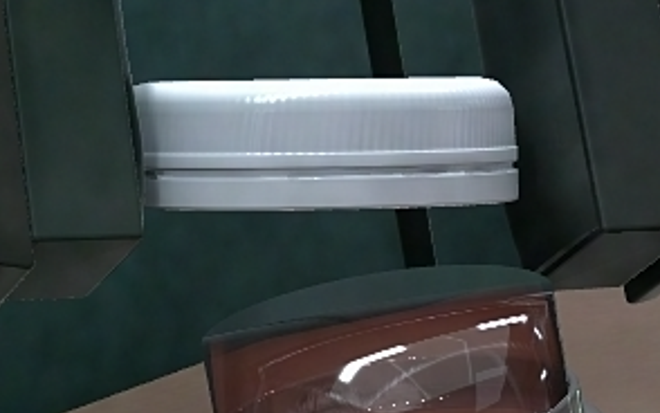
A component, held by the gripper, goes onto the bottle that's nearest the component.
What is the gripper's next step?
Swing the component's upper end 8 degrees left and 11 degrees to the near side, pivoting on its lower end. Move the component 4.1 mm right and 5.1 mm to the near side. Then push it straight on.
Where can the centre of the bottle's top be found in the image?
[377, 314]
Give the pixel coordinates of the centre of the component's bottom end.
[316, 202]
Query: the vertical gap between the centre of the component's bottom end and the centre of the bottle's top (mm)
11.0 mm
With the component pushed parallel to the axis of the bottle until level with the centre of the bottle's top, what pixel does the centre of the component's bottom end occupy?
[333, 308]
